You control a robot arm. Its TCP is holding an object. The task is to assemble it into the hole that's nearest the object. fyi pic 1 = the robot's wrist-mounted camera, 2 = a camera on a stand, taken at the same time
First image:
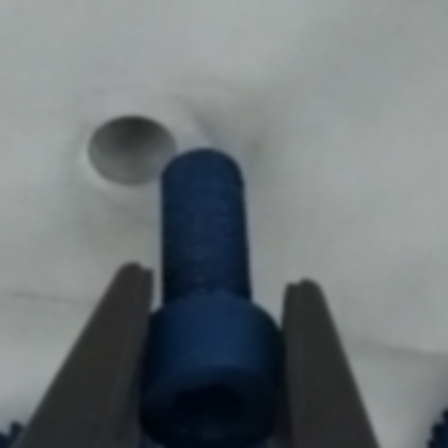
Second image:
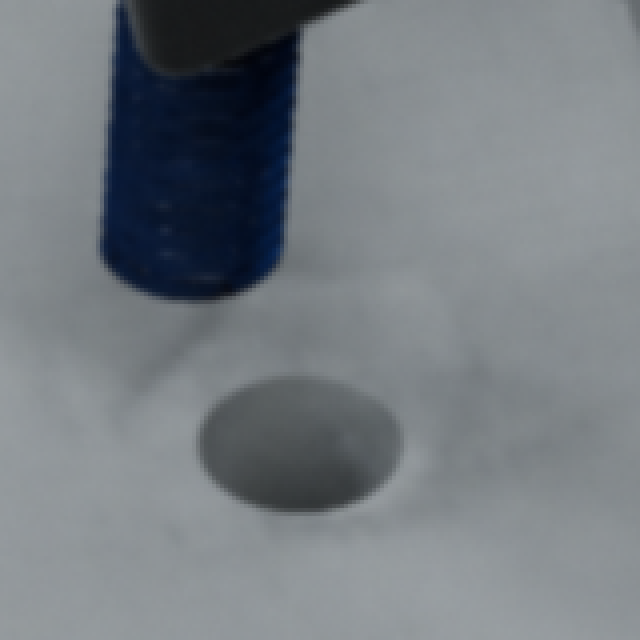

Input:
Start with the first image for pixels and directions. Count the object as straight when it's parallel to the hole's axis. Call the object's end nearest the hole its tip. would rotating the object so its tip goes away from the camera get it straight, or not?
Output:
yes

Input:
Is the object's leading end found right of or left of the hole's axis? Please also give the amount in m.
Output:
0.007 m right

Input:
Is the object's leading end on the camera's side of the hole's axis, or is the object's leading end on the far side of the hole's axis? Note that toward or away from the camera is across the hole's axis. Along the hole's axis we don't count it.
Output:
Camera's side

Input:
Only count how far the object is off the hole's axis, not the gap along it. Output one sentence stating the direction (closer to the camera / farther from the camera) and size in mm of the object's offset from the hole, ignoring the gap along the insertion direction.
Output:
The object is 2 mm closer to the camera.

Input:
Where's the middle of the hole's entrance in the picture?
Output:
[132, 152]

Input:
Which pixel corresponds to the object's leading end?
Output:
[202, 179]

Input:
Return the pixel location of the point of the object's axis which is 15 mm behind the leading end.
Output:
[206, 294]

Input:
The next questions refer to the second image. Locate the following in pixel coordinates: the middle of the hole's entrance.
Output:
[300, 441]

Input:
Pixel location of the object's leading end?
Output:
[191, 247]

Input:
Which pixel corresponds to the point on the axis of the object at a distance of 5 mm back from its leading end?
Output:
[198, 158]

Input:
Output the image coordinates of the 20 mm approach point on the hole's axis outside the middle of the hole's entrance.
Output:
[301, 97]

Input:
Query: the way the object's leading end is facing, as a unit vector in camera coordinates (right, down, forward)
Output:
[-0.05, 0.78, 0.62]

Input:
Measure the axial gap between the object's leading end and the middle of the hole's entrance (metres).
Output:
0.007

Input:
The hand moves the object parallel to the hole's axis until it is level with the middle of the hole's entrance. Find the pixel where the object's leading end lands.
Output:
[192, 361]

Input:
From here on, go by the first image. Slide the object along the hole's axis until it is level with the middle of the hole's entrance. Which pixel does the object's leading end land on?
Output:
[200, 136]

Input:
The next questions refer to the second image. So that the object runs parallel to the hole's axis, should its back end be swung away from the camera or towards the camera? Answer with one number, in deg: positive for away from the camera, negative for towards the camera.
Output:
-2

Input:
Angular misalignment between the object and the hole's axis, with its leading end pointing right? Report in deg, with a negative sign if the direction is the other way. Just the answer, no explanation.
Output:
-4

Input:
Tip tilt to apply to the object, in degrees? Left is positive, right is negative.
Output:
-4°
